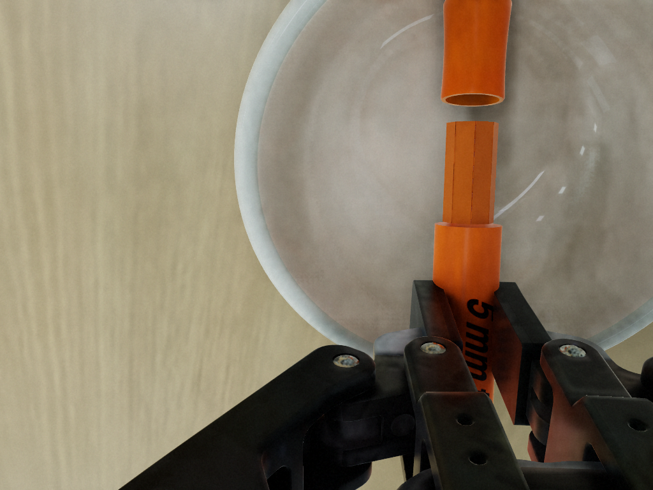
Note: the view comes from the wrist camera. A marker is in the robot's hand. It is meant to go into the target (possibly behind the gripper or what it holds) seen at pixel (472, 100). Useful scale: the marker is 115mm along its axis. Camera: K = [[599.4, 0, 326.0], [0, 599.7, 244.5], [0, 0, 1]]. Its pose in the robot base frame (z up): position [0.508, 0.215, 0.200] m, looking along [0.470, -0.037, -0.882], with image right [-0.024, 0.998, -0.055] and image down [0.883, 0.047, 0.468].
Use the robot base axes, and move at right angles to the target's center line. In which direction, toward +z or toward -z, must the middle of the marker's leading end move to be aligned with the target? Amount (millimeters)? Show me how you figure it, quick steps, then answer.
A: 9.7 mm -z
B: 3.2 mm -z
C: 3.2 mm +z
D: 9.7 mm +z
Move to the right ≈ -0.4 mm, along [-0.08, 0.98, 0.17]
Move away from the viewer ≈ 10.9 mm, along [0.44, 0.19, -0.88]
z: -0.4 × 0.17 + 10.9 × -0.88 = -9.7 mm
Answer: A

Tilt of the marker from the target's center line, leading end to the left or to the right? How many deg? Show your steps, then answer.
Leading end at (472, 123)
50 mm back along its center line: (464, 307)
If it were straight, that would be at (462, 310)
The difference has a component of 1.5 px to the right
At about 3.78 px/mm, that's 1.5 / 3.78 = 0.4 mm
Its rear end leans asin(0.4 / 50) = 0° that way
Answer: 0 degrees

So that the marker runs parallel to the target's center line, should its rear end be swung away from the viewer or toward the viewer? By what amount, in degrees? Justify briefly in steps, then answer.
If it were straight, the marker would be seen about 80° from end-on
It's seen about 86° from end-on
Its rear end leans 86 - 80 = 6° away from the viewer, so its leading end points toward the viewer
Answer: 6 degrees toward

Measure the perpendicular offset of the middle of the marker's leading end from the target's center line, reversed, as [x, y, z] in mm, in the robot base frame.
[4.8, 1.7, -9.6]

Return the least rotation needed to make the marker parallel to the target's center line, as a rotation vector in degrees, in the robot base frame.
[1, -6, -1]

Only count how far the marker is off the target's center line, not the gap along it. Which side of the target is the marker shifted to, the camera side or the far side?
The camera side, 10.9 mm.

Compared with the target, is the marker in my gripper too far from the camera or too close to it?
It's too close to the camera.

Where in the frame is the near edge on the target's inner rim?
(472, 94)

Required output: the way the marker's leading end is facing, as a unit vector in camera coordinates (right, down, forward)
[0.02, -0.99, -0.13]

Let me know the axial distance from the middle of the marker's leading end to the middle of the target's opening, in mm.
8.4

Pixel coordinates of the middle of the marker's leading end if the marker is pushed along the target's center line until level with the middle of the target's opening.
(474, 91)

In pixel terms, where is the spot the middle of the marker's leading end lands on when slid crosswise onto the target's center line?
(470, 129)

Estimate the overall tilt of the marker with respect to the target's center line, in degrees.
6
